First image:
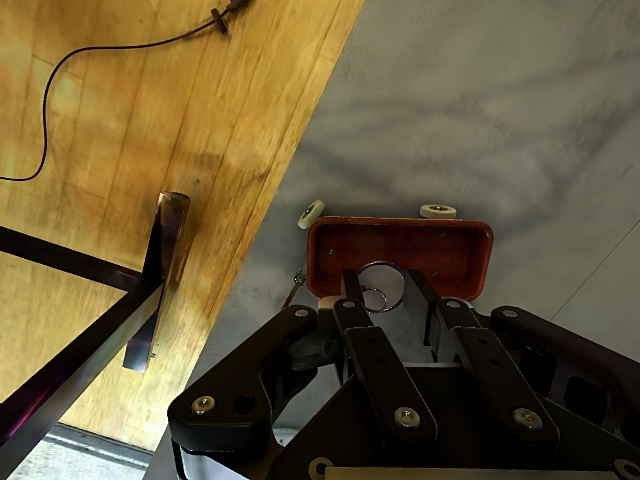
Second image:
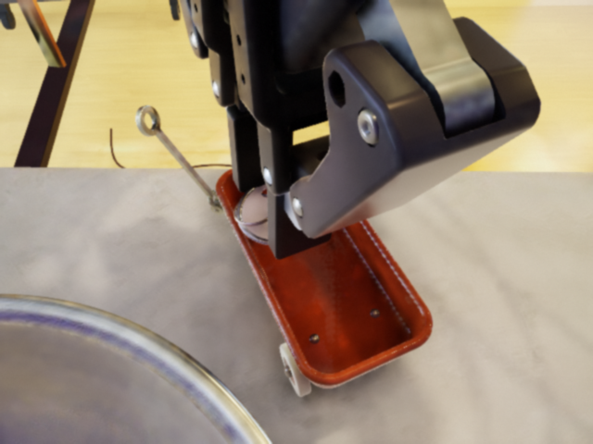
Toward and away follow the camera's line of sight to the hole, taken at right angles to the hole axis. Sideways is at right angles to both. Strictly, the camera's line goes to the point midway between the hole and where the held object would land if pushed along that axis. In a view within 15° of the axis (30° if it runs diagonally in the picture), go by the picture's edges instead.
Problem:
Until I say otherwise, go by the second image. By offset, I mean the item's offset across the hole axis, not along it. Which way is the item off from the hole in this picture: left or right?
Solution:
left
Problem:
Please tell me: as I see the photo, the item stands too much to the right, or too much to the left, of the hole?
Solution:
Too much to the left
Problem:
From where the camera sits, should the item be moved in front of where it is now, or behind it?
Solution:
in front
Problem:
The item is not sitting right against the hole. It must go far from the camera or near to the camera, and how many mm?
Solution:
Near to the camera, by 7.9 mm.
